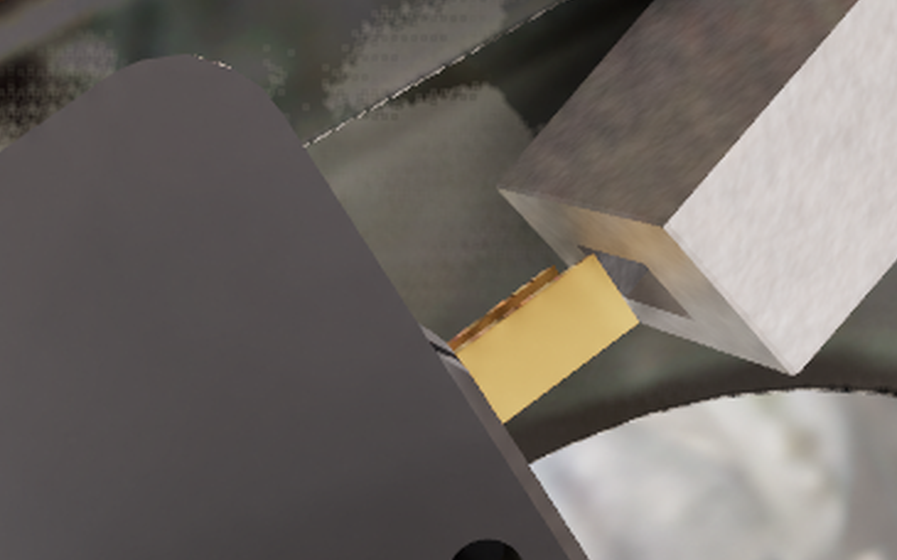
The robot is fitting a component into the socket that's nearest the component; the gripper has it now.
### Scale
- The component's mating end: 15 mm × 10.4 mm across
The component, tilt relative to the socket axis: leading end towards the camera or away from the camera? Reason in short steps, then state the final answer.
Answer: If it were straight, the component would be seen about 77° from end-on
It's seen about 68° from end-on
Its back end leans 77 - 68 = 9° towards the camera, so its leading end points away from the camera
Final answer: Away

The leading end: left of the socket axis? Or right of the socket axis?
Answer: Left

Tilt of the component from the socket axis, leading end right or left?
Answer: Right

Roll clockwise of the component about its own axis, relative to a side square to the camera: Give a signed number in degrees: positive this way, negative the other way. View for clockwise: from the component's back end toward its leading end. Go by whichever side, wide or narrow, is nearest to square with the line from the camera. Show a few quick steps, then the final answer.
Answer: Across its leading end, its midline runs from (569,261) to (613,326)
Square to the camera, that would run from (567,262) to (616,325)
So it's rolled about 10° clockwise
Final answer: +10

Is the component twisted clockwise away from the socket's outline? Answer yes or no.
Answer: No

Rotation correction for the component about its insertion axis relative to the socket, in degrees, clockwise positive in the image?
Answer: +18

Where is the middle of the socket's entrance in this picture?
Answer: (633,281)

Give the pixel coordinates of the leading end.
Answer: (591,294)

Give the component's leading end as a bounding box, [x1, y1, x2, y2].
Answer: [547, 253, 639, 331]

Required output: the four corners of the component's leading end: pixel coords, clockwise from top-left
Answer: (547,267), (593,253), (639,322), (589,331)

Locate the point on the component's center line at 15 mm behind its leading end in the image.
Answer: (502,360)

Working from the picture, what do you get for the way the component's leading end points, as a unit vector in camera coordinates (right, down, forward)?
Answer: [0.80, -0.59, 0.13]

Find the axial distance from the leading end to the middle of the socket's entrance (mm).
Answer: 4.7 mm

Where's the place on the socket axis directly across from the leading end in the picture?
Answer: (610,309)

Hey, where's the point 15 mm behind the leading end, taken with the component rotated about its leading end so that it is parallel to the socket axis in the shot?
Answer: (516,381)

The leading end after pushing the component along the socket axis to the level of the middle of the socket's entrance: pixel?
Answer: (615,266)
